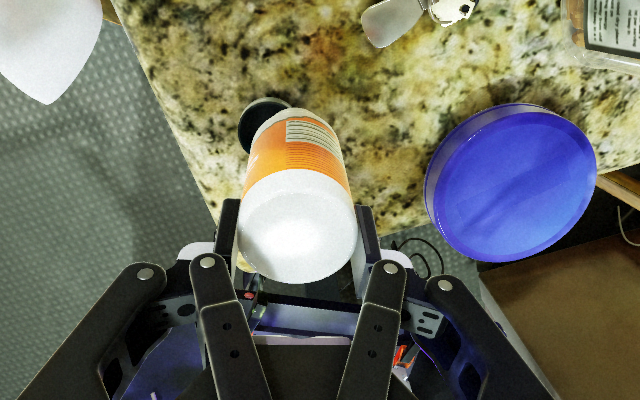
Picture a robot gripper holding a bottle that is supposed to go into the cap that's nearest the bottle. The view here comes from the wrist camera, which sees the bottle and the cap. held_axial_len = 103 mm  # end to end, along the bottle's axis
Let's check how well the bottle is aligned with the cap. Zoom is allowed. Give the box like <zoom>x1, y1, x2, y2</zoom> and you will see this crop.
<zoom>190, 60, 390, 260</zoom>
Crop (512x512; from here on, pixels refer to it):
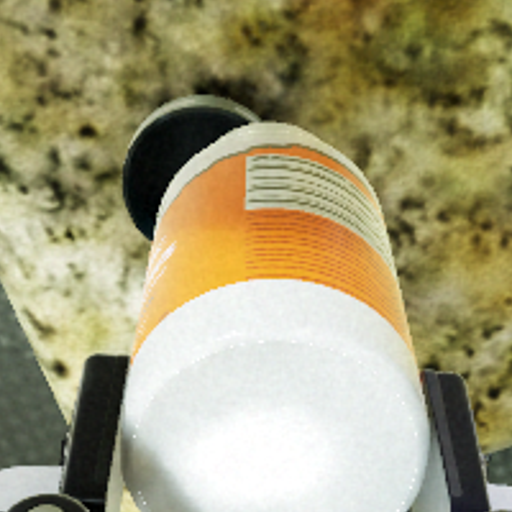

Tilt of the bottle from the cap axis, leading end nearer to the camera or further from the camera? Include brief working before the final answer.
Leading end at [269, 196]
50 mm back along its center line: [272, 298]
If it were straight, that would be at [274, 273]
The difference has a component of 25.7 px further from the camera
At about 4.67 px/mm, that's 25.7 / 4.67 = 5.5 mm
Its back end leans asin(5.5 / 50) = 6° that way, so its leading end points nearer to the camera
Answer: Nearer

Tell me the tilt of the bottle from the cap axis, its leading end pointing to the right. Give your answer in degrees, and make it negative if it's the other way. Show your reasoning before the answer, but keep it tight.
Leading end at [269, 196]
50 mm back along its center line: [272, 298]
If it were straight, that would be at [274, 273]
The difference has a component of 1.7 px to the left
At about 5.04 px/mm, that's 1.7 / 5.04 = 0.3 mm
Its back end leans asin(0.3 / 50) = 0° that way
Answer: 0

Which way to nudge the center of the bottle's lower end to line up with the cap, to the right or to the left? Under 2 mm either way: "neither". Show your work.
Leading end at [269, 196], cap at [203, 187]
Gap along the axis ≈ 8.4 mm
Pushed straight in, it lands at [269, 185]
Its miss has a component of 65.6 px to the right
Scale that way ≈ 4.1 px/mm
Offset = 65.6 / 4.1 = 16.0 mm
Answer: Left

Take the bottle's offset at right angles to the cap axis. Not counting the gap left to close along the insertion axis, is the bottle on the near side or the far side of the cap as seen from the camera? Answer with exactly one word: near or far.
near

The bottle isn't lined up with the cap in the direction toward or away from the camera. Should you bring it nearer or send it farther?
Farther

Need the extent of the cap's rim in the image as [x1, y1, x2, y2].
[126, 111, 279, 258]

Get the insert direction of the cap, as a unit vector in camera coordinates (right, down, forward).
[-0.07, -0.44, 0.90]

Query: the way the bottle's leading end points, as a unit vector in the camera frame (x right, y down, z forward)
[-0.06, -0.54, 0.84]
